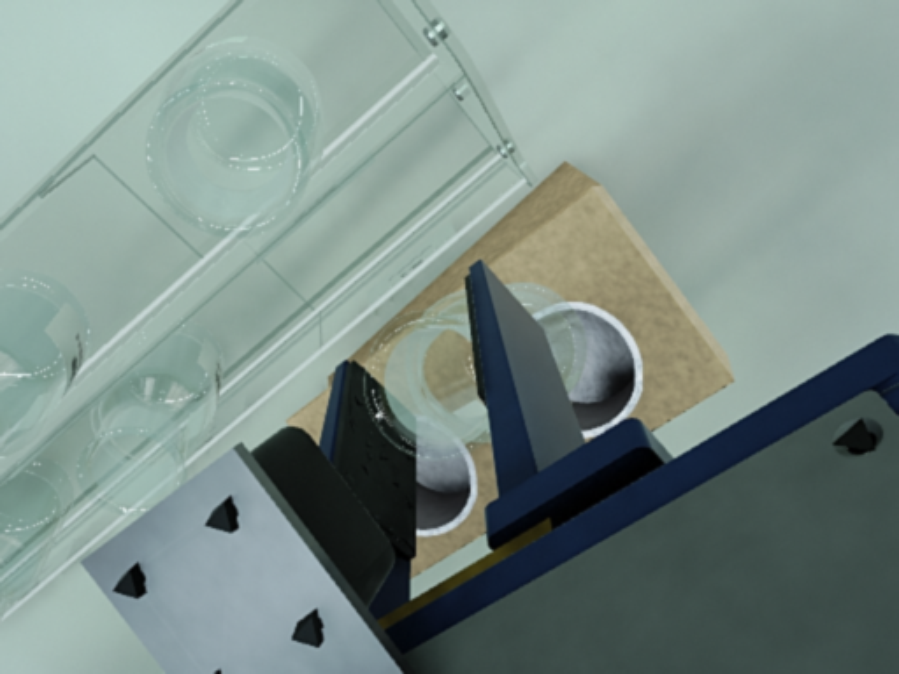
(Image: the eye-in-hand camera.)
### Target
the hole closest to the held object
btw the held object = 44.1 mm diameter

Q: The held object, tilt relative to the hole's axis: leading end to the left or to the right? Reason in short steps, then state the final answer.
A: Leading end at (524, 346)
50 mm back along its center line: (480, 364)
If it were straight, that would be at (491, 383)
The difference has a component of 11.0 px to the left
At about 3.46 px/mm, that's 11.0 / 3.46 = 3.2 mm
Its back end leans asin(3.2 / 50) = 4° that way, so its leading end points to the right
Answer: Right
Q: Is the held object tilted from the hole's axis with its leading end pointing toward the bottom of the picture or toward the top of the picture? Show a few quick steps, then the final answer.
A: Leading end at (524, 346)
50 mm back along its center line: (480, 364)
If it were straight, that would be at (491, 383)
The difference has a component of 18.2 px toward the top of the picture
At about 3.43 px/mm, that's 18.2 / 3.43 = 5.3 mm
Its back end leans asin(5.3 / 50) = 6° that way, so its leading end points toward the bottom of the picture
Answer: Down
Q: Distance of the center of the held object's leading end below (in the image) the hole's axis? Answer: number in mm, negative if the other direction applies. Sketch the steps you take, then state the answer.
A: Leading end at (524, 346), hole at (571, 371)
Gap along the axis ≈ 15.3 mm
Pushed straight in, it lands at (532, 337)
Its miss has a component of 30.9 px toward the top of the picture
Scale that way ≈ 2.7 px/mm
Offset = 30.9 / 2.7 = 11.4 mm
Answer: -11.4
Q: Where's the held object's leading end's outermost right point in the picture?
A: (588, 351)
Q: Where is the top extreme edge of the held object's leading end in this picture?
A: (527, 282)
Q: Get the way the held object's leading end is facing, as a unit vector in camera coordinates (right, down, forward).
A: [0.34, -0.09, 0.94]
